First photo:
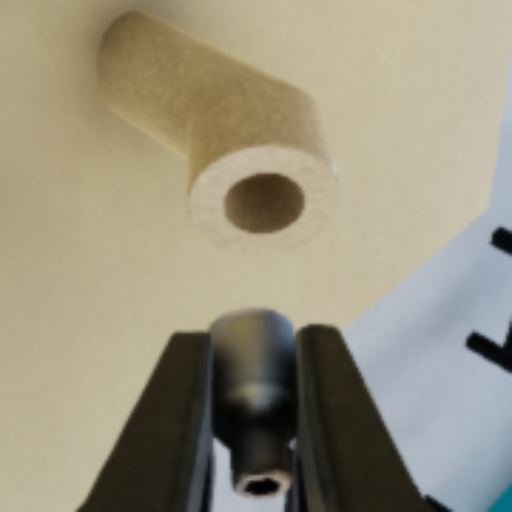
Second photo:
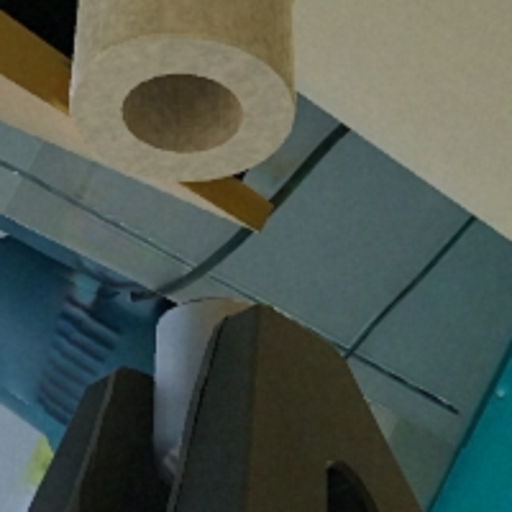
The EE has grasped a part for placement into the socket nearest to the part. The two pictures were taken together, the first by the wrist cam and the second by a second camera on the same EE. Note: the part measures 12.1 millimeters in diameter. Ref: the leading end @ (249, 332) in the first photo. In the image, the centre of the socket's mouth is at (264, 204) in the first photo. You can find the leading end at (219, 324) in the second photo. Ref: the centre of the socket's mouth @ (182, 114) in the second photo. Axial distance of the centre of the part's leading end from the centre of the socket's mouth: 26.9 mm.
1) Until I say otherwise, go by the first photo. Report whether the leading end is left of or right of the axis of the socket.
left
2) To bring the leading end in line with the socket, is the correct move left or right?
right
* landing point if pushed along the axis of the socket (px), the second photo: (220, 107)
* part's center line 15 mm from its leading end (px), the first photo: (257, 427)
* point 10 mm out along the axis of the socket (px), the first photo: (269, 249)
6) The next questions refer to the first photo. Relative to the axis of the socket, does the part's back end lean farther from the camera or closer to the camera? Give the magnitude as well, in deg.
1° closer
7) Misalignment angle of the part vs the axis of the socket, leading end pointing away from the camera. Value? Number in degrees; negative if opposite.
1
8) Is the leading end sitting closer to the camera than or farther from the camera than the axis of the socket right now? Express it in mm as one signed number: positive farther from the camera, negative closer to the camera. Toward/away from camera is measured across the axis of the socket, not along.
-2
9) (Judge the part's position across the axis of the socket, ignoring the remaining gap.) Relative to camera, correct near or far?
Far
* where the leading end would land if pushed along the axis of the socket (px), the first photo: (239, 197)
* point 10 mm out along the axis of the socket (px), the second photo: (180, 189)
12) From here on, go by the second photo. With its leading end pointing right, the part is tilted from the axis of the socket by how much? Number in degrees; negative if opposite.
0
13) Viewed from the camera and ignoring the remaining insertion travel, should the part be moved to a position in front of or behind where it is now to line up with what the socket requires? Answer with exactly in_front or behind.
behind
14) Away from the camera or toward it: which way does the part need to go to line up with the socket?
away
